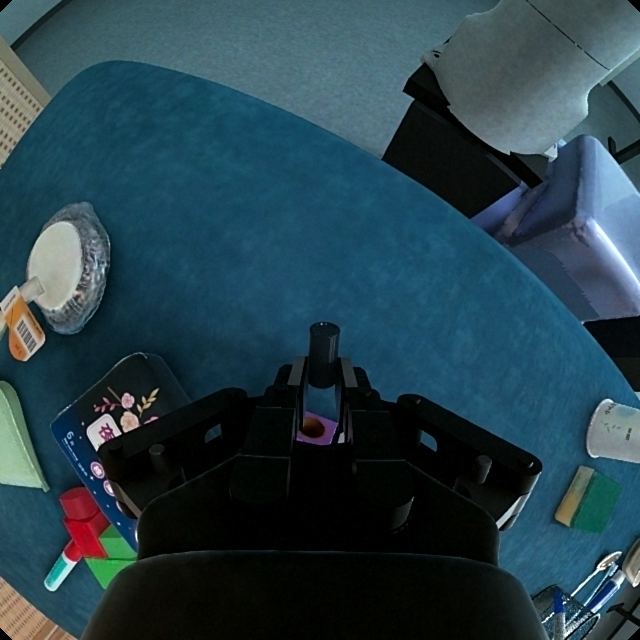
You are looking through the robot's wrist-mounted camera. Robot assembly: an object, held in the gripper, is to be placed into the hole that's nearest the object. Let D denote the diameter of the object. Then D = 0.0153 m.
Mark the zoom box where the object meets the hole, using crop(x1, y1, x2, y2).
crop(230, 310, 390, 470)
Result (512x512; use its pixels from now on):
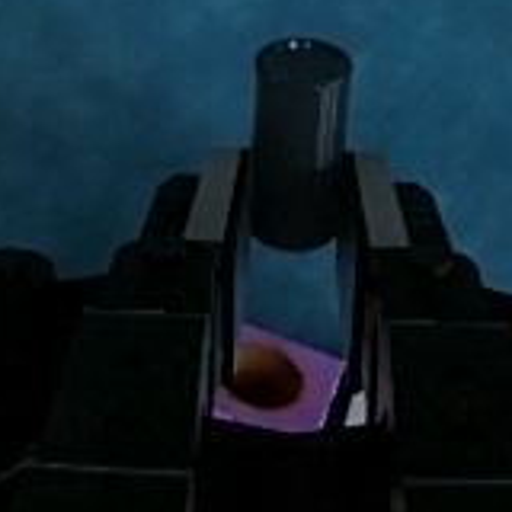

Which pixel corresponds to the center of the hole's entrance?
(261, 377)

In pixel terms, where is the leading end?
(292, 223)

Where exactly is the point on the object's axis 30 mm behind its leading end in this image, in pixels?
(303, 67)

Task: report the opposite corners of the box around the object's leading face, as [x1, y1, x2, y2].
[246, 196, 338, 253]

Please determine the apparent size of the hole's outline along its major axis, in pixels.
86 px

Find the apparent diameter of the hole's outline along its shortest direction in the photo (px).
59 px

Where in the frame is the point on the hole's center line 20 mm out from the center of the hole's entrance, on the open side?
(288, 300)

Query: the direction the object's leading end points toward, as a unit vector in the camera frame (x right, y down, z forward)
[-0.05, 0.89, 0.45]

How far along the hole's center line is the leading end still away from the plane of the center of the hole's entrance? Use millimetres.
35 mm

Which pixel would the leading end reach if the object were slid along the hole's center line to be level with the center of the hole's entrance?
(247, 364)

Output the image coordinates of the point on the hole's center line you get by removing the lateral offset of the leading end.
(309, 237)

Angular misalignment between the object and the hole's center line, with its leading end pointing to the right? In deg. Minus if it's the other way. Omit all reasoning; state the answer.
11

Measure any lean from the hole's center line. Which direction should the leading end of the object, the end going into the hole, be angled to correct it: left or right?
left

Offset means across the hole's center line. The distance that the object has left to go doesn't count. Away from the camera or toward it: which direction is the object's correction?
Toward the camera.
